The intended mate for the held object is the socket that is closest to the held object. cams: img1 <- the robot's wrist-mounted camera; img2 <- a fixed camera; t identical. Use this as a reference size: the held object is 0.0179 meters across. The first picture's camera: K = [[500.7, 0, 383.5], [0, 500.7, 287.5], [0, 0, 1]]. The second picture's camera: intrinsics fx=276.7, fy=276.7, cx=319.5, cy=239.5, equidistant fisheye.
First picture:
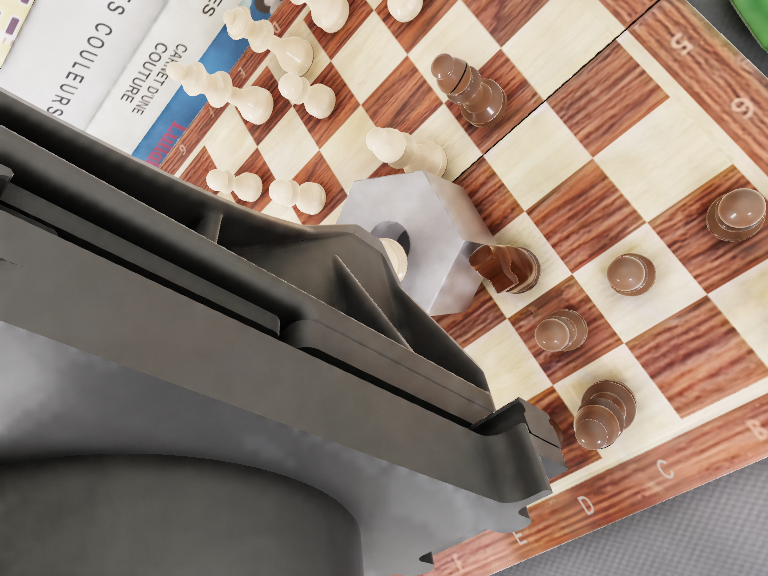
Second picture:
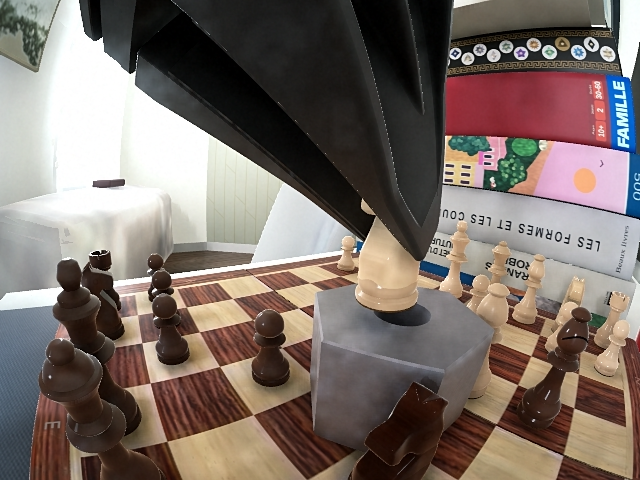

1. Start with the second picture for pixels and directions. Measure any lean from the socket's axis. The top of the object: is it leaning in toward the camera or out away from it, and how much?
In toward the camera, 3.2 degrees

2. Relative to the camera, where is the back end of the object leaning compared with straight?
Toward the camera

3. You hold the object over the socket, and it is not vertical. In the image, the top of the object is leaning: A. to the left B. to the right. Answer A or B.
A

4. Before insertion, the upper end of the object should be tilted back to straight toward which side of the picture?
Right

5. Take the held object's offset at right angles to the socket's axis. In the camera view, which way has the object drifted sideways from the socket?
To the left

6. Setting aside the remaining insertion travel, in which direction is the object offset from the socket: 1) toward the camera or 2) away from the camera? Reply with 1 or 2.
1

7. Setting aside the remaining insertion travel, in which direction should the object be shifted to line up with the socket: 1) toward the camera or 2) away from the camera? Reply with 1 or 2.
2
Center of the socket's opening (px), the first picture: (387, 245)
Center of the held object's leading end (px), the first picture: (385, 263)
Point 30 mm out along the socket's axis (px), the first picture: (339, 239)
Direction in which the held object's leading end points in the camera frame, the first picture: [0.48, -0.08, 0.87]
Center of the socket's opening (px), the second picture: (402, 311)
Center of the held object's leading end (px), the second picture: (386, 297)
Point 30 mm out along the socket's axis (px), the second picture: (416, 214)
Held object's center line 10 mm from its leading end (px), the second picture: (389, 264)
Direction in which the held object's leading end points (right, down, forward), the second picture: [0.01, 0.97, 0.25]
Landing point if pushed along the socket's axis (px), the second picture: (383, 315)
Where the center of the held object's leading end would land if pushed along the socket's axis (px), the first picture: (394, 264)
